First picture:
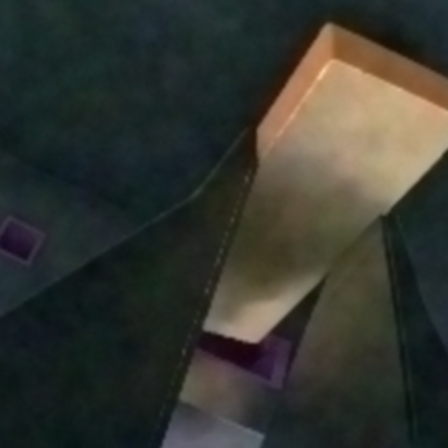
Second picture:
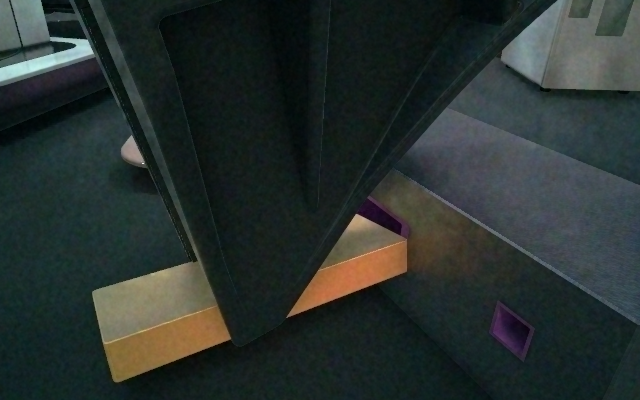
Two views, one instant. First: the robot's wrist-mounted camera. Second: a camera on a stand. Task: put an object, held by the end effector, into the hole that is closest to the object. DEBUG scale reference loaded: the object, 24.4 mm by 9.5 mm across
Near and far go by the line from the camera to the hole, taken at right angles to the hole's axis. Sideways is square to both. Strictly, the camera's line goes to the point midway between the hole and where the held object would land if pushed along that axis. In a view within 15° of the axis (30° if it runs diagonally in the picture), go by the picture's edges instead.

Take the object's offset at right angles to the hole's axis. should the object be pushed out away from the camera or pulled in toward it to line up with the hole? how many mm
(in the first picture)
pulled in toward the camera, 1.4 mm
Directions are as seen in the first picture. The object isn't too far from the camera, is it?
Yes, it is.
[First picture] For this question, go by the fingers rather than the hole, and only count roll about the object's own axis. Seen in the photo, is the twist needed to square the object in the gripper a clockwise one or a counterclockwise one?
It's a clockwise twist.
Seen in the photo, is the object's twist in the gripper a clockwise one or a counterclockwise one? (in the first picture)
It's a counterclockwise twist.
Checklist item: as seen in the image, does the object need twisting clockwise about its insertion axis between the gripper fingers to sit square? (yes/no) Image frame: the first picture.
Yes
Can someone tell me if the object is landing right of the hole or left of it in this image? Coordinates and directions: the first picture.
It's landing left of it.
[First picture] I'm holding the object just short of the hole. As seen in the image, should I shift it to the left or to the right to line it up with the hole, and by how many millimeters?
To the right, 6.7 mm
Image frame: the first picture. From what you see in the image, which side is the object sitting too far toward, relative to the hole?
The left
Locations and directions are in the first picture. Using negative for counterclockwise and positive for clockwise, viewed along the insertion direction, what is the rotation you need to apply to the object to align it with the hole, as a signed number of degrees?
+11°
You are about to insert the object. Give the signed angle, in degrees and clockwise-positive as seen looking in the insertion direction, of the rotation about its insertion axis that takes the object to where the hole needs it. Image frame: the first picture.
+11°
